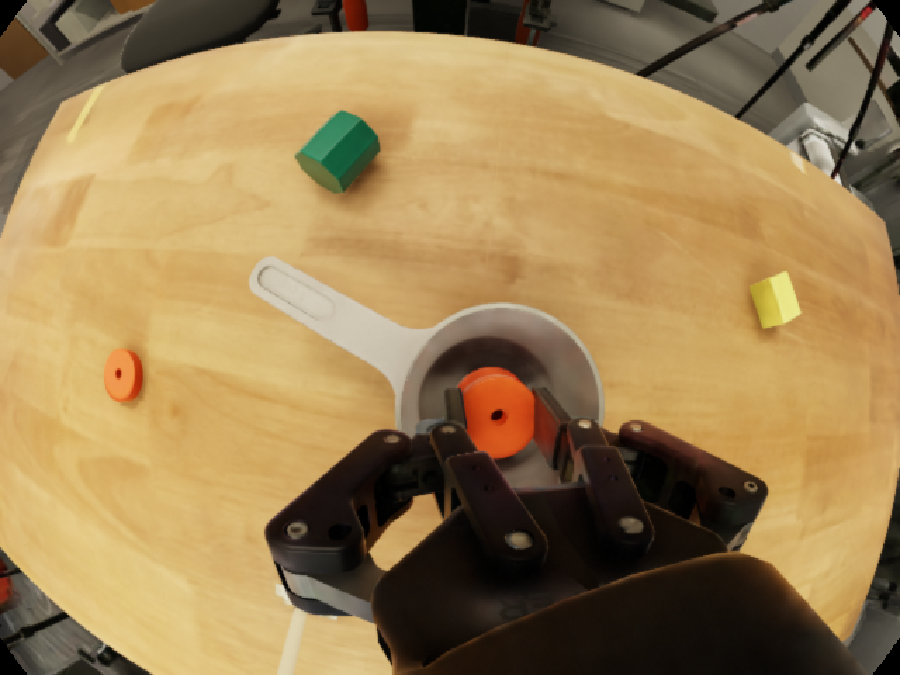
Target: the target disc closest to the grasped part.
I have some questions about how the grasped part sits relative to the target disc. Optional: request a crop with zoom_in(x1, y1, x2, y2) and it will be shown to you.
zoom_in(430, 350, 580, 500)
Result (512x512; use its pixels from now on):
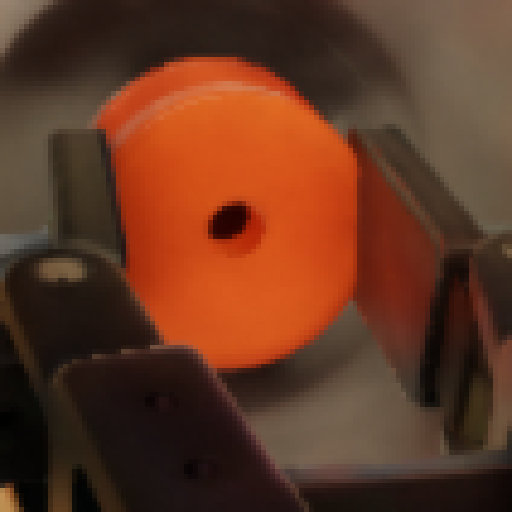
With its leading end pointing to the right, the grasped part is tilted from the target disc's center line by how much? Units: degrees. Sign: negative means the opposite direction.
-1.2
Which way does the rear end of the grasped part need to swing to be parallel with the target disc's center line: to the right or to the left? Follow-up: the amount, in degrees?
left, 1.2 degrees
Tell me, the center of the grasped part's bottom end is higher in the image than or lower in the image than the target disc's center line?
lower
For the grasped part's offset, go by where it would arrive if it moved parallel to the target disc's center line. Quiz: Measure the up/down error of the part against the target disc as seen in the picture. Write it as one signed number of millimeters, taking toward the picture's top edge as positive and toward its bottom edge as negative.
-4 mm
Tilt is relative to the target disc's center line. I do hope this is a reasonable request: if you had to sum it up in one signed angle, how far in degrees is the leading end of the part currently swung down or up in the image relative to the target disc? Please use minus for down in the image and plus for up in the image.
+9.0°
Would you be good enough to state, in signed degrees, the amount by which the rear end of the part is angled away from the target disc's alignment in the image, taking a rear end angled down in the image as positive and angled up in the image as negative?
+9.0°
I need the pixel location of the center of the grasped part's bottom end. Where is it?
[220, 218]
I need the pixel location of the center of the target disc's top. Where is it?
[210, 186]
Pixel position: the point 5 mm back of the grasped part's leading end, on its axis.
[227, 226]
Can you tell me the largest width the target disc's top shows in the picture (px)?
262 px
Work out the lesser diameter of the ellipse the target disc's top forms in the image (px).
256 px
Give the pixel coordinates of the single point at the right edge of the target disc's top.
[340, 183]
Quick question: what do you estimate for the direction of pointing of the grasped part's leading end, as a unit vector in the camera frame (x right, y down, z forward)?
[-0.05, -0.01, 1.00]
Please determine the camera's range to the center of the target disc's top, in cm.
18.3 cm
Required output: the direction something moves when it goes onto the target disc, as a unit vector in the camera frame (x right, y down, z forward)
[-0.03, 0.15, 0.99]
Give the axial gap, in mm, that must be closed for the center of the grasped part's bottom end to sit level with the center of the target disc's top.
Can't tell exactly when looking along the axis: probably 0 to 18 mm. A look from the side would help.
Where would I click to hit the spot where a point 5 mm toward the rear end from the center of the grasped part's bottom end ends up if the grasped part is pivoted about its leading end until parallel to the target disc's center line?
[226, 220]
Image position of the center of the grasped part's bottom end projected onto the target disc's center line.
[220, 188]
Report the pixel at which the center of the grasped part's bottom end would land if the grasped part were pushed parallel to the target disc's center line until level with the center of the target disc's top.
[210, 214]
